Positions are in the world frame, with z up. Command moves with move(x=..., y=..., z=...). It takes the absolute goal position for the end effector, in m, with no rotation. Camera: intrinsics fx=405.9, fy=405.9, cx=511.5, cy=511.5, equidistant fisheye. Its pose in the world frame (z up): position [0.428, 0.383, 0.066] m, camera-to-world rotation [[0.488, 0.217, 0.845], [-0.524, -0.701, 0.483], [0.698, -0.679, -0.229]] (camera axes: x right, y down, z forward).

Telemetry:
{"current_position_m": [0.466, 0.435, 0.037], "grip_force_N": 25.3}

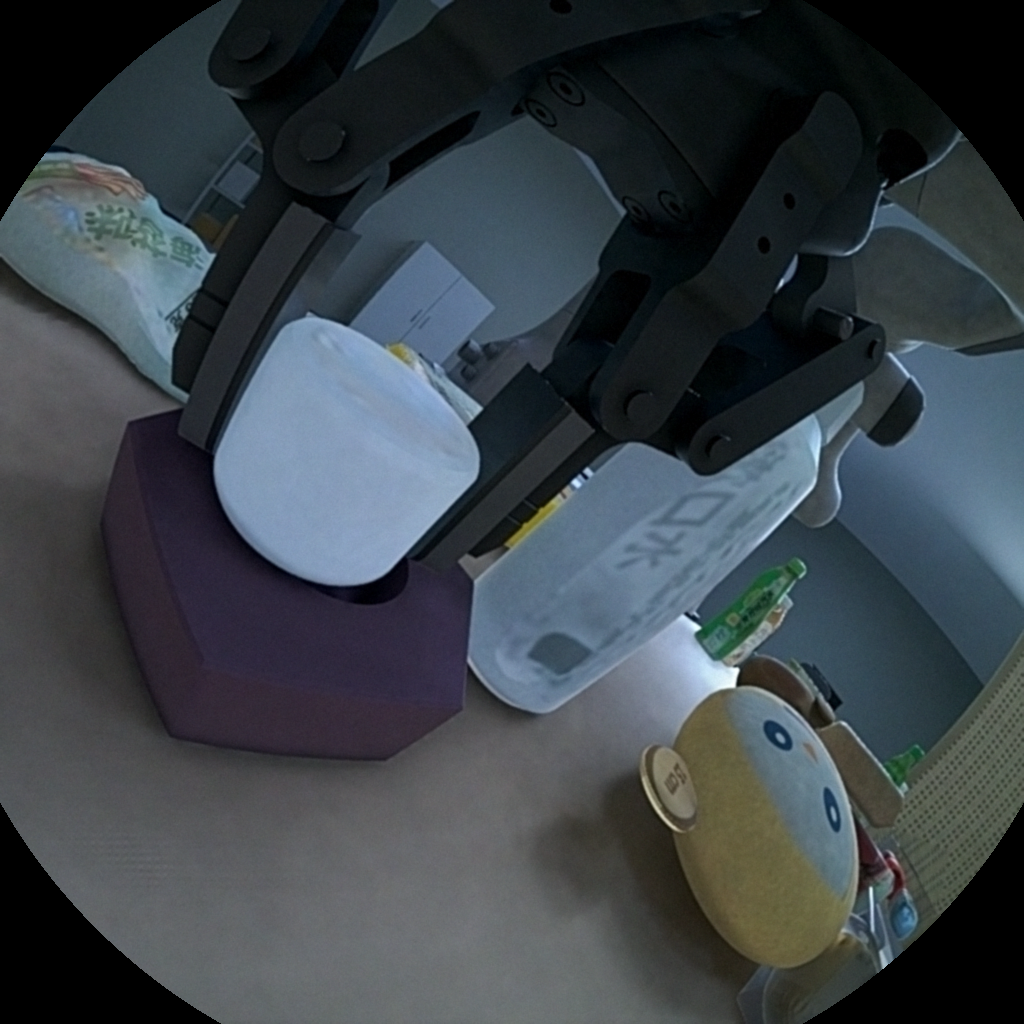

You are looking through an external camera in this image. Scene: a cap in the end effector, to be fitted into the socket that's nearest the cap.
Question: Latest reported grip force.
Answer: 25.3 N
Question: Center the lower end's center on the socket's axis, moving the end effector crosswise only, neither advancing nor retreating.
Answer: move(x=0.473, y=0.435, z=0.037)
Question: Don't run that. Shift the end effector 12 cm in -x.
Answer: move(x=0.346, y=0.435, z=0.037)
